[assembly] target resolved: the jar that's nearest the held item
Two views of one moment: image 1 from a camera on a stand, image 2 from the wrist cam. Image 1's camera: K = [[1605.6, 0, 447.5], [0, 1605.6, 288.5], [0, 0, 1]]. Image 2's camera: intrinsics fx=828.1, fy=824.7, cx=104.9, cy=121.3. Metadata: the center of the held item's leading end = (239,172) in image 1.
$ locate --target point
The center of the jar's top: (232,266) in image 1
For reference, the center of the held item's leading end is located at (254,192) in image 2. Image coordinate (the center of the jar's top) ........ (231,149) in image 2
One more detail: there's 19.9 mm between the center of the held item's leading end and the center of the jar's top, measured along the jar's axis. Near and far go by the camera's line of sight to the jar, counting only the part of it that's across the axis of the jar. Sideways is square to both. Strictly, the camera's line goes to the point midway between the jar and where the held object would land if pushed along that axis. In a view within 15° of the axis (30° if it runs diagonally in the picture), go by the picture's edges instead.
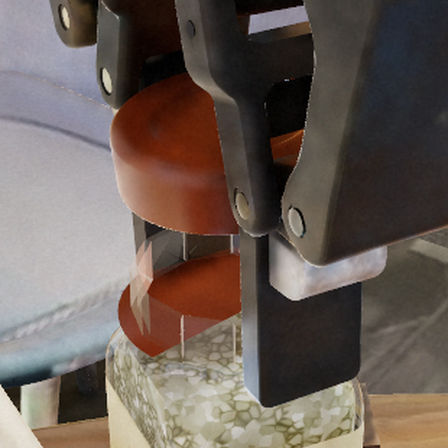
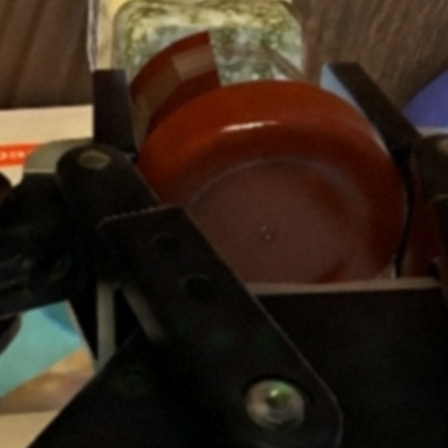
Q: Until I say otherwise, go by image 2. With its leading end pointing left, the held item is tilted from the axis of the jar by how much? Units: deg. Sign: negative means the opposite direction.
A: -5.3
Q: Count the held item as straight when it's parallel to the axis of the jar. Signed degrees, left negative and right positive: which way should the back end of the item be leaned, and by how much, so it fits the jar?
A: +5.3°
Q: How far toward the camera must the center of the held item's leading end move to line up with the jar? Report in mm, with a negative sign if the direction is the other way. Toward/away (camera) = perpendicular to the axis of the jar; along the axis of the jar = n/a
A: -2.1
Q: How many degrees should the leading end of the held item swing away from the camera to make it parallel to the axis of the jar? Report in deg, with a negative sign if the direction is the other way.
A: 3.0
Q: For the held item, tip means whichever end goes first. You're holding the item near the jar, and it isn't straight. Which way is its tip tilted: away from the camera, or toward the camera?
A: toward
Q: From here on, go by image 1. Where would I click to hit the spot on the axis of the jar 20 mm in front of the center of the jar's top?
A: (232,176)
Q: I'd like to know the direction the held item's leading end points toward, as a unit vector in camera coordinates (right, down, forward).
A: [0.04, 0.83, 0.56]
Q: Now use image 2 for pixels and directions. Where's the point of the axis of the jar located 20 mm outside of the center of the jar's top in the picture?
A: (258,202)
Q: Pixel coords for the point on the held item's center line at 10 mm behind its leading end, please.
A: (266,228)
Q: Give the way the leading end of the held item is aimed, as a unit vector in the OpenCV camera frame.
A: [-0.04, -0.51, 0.86]
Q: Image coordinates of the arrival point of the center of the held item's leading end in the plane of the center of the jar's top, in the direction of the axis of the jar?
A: (228,140)
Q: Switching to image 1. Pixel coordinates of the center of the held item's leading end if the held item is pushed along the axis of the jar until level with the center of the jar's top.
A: (239,261)
